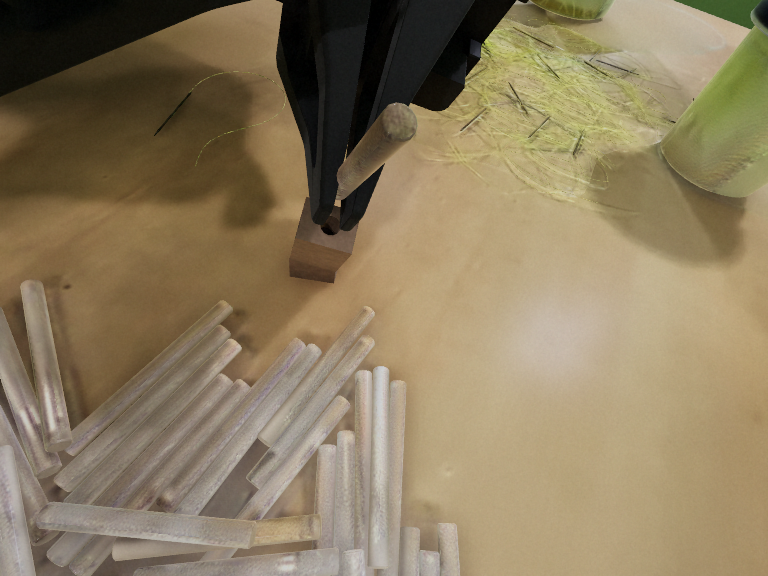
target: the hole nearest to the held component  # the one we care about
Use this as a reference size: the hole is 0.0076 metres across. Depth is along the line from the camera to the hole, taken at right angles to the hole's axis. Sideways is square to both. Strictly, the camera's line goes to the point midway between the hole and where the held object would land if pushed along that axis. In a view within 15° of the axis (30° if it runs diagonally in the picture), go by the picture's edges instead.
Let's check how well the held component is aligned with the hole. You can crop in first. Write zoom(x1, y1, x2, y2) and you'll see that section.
zoom(230, 100, 410, 280)
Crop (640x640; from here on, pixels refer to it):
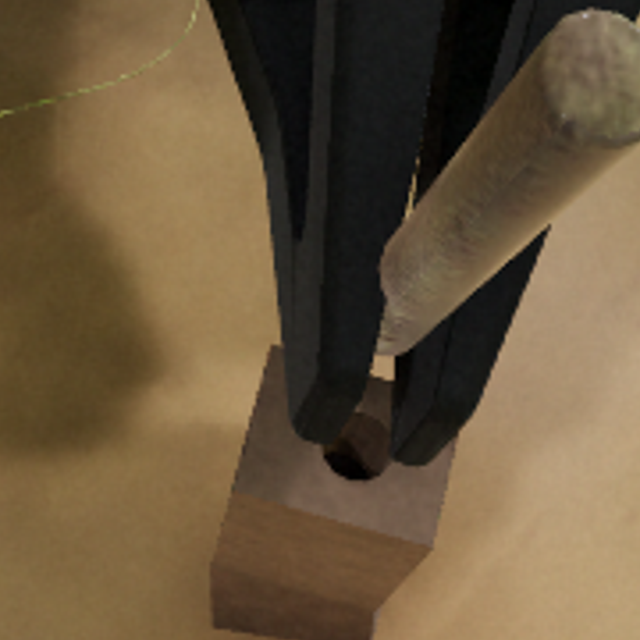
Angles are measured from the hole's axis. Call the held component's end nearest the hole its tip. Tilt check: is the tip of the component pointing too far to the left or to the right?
left
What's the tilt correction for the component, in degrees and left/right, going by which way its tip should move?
5° right
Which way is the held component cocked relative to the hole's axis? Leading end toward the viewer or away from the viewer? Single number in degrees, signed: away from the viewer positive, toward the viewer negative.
8
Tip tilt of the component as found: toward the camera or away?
As found, the tip is tilted 8° away from the camera.
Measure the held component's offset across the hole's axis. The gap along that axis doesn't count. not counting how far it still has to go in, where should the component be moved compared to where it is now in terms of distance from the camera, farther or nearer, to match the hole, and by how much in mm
nearer, 1.2 mm
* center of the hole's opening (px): (357, 446)
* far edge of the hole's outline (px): (372, 415)
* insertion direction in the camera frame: [-0.29, 0.15, 0.95]
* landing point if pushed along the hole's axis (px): (334, 422)
